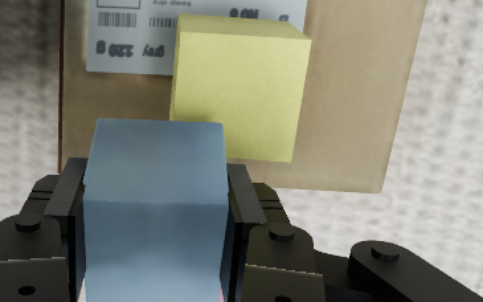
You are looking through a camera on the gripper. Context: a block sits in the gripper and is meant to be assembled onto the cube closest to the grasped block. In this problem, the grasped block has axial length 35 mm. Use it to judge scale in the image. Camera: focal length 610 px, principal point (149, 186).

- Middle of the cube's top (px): (237, 99)
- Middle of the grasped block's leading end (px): (158, 171)
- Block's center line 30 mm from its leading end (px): (153, 243)
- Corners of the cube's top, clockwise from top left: (179, 29), (312, 39), (291, 163), (169, 154)
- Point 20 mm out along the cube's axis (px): (245, 121)
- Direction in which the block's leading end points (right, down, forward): [0.05, -0.60, 0.80]
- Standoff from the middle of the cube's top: 5.5 mm
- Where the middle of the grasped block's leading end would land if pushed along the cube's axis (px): (159, 164)
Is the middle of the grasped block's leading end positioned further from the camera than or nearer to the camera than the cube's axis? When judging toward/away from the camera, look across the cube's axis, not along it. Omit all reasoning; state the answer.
Further
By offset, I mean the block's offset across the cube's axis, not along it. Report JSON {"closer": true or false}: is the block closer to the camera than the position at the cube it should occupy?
{"closer": false}
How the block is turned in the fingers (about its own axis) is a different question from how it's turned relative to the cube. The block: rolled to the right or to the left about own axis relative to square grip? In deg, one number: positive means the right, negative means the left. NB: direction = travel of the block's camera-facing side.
-1.1
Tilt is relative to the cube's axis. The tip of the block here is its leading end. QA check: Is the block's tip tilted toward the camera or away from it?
The tip is tilted 13.2° toward the camera.
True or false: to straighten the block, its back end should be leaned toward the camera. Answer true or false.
true
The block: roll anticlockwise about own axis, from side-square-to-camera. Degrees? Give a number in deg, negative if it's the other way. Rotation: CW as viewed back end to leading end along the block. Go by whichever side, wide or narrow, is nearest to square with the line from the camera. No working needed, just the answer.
2.1
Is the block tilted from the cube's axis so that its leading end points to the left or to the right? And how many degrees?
Right, 2.1°
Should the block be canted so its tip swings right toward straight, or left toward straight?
Left
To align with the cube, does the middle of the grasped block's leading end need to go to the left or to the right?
Right
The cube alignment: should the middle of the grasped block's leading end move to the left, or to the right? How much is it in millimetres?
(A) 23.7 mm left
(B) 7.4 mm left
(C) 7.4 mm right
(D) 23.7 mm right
D
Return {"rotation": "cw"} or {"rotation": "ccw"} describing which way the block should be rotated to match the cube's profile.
{"rotation": "cw"}
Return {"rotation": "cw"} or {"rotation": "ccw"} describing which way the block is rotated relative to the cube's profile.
{"rotation": "ccw"}
